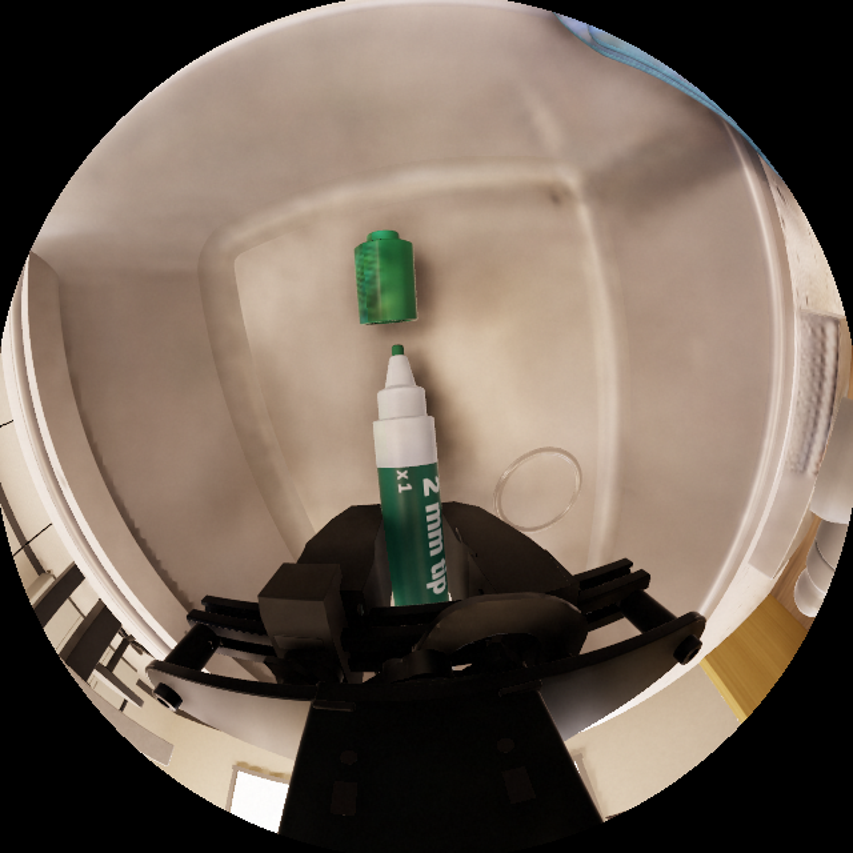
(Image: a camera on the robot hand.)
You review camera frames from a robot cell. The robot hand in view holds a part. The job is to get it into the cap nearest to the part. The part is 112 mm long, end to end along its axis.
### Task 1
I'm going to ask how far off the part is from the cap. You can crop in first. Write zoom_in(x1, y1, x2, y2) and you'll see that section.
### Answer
zoom_in(280, 280, 470, 470)
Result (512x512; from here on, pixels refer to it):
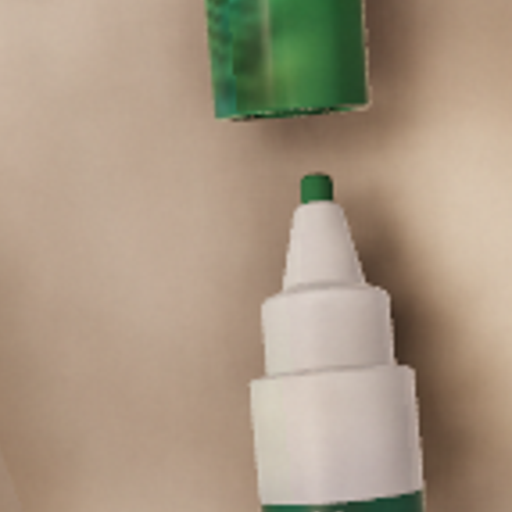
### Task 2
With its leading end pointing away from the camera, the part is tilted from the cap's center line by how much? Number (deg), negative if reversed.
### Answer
19
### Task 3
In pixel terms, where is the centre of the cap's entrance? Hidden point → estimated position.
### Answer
(292, 114)
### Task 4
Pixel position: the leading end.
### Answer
(315, 176)
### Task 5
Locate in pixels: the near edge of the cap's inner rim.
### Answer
(291, 110)
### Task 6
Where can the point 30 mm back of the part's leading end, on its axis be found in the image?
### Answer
(338, 451)
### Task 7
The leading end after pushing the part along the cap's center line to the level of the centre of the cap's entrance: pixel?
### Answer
(310, 112)
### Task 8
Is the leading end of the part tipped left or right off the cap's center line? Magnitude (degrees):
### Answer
Right, 1 degree
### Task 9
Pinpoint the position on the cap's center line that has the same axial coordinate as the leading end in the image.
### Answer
(298, 178)
